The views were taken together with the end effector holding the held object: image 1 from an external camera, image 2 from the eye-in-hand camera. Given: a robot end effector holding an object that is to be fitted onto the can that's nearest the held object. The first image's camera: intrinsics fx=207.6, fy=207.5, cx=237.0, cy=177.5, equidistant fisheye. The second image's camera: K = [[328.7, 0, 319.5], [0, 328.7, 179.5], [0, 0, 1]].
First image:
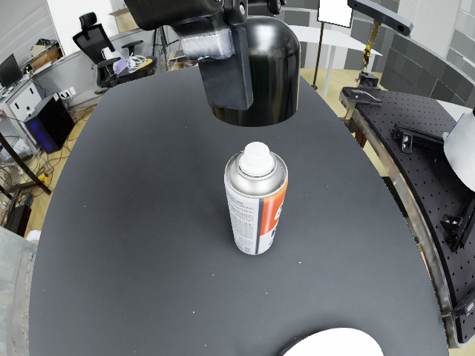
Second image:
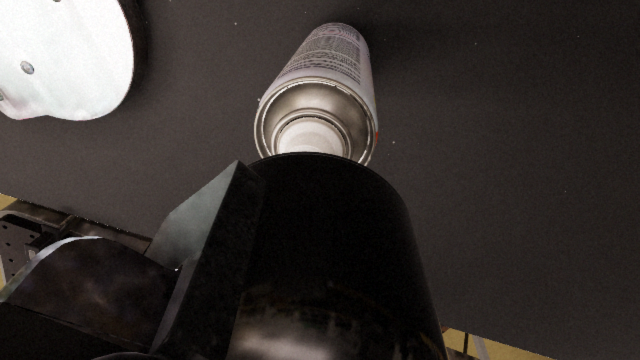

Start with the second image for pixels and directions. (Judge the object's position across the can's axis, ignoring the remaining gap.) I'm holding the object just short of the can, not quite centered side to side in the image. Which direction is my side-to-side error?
Rightward.
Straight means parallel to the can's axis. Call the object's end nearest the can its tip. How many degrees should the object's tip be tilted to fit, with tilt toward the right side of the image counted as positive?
3°
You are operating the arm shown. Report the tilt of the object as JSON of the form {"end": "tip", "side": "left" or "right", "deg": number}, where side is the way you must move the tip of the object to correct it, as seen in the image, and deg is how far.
{"end": "tip", "side": "right", "deg": 3}
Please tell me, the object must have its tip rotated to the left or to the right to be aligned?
To the right.
